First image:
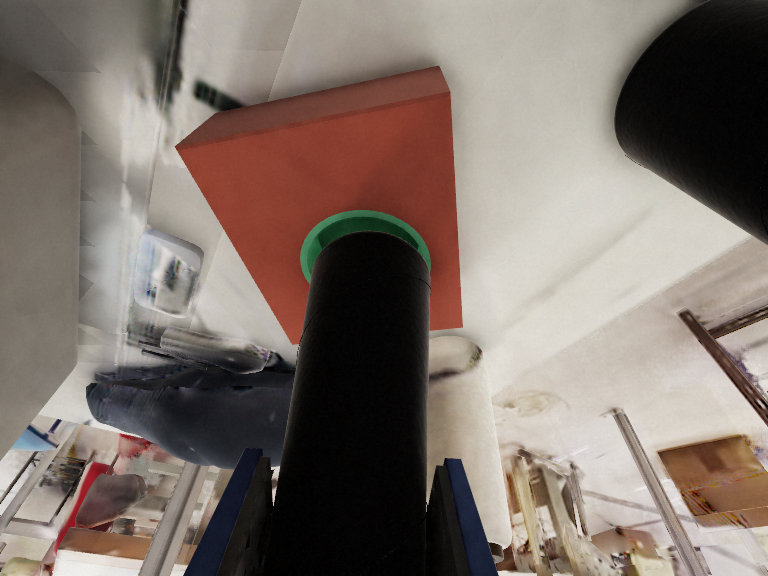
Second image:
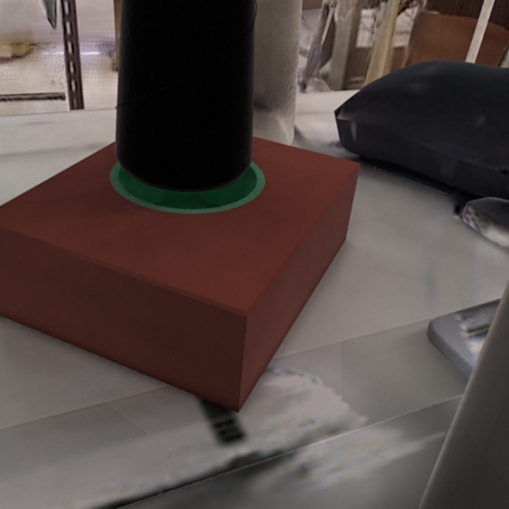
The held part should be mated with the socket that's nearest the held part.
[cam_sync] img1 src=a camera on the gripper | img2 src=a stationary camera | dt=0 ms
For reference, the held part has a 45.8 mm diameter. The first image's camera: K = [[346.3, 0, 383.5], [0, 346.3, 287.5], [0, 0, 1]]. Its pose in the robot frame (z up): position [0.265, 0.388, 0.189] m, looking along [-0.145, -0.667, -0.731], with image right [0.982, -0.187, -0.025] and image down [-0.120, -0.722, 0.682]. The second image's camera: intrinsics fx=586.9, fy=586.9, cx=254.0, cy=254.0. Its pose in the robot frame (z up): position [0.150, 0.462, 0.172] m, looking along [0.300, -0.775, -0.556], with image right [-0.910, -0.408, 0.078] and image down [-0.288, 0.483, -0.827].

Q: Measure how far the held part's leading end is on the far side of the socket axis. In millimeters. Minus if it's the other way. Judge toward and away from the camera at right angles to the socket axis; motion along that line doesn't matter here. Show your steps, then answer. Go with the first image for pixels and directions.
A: The first image: leading end at [371, 273], socket at [366, 267]
The second image: leading end at [184, 163], socket at [188, 174]
Let g be the gap along the axis, d the offset away from the first image's camera, and s the offset to the right in the first image
s ≈ 2.5 mm
In the first image it looks 2.3 mm out along the axis: 0.64 g + 0.77 d - 0.01 s = 2.3
In the second image it looks 3.7 mm out along the axis: 0.9 g + 0.31 d + 0.32 s = 3.7
Solving: g = 3.1 mm, d = 0.5 mm
Answer: 0.5

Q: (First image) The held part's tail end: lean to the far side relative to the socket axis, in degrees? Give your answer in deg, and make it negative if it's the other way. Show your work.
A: If it were straight, the held part would be seen about 41° from end-on
It's seen about 42° from end-on
Its tail end leans 42 - 41 = 1° to the far side, so its leading end points to the near side
Answer: 1
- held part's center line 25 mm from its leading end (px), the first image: [367, 321]
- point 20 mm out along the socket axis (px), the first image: [362, 302]
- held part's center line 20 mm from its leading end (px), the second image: [186, 107]
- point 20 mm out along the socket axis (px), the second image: [189, 118]
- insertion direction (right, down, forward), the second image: [-0.08, 0.83, 0.56]
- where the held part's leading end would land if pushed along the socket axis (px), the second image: [184, 171]
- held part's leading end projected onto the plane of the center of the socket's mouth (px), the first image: [372, 269]

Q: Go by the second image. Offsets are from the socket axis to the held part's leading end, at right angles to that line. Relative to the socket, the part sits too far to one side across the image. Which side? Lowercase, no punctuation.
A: left

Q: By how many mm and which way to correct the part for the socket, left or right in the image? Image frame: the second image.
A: 1.4 mm right

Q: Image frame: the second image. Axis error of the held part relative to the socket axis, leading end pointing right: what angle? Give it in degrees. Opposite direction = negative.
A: -1
